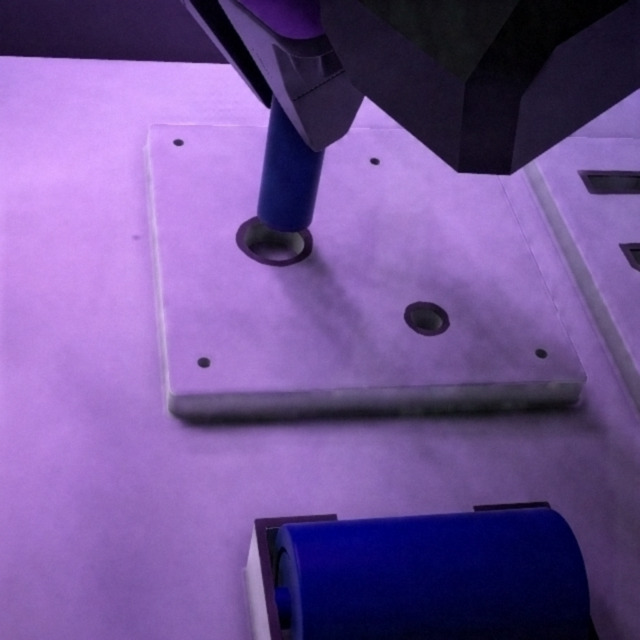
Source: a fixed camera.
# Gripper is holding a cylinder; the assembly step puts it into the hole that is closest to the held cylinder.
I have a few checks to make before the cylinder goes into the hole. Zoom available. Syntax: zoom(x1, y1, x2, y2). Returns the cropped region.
zoom(170, 110, 390, 330)
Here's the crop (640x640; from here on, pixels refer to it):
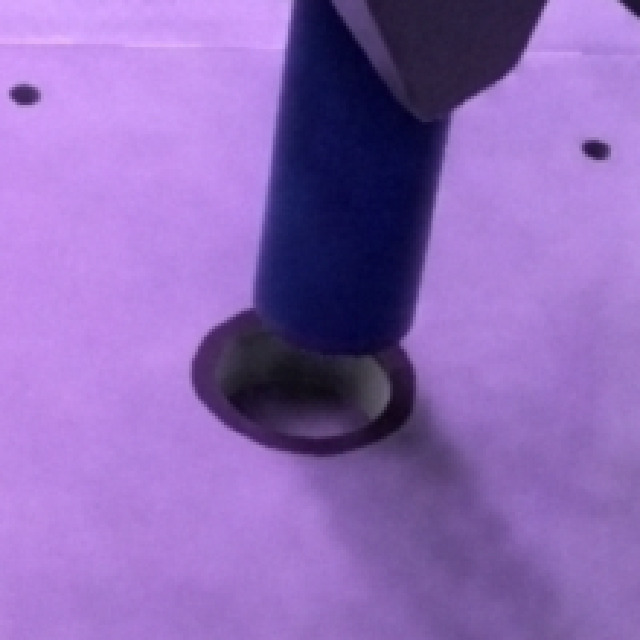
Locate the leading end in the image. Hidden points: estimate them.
[333, 307]
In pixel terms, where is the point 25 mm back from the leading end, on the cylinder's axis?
[368, 94]
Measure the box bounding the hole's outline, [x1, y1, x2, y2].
[216, 320, 391, 437]
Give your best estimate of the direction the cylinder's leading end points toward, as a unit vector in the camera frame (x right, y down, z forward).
[-0.15, 0.70, 0.70]
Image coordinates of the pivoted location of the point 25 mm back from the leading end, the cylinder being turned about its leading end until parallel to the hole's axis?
[366, 96]
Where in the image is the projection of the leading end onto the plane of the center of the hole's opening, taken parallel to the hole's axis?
[323, 367]
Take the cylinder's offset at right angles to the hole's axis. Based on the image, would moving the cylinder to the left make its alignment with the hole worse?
No
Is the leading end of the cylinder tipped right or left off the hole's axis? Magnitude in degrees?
Left, 0.4°
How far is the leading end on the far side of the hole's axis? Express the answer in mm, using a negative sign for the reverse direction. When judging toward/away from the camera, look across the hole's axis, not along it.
+2.0
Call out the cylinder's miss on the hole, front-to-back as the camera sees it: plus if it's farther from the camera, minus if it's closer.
+2.0 mm
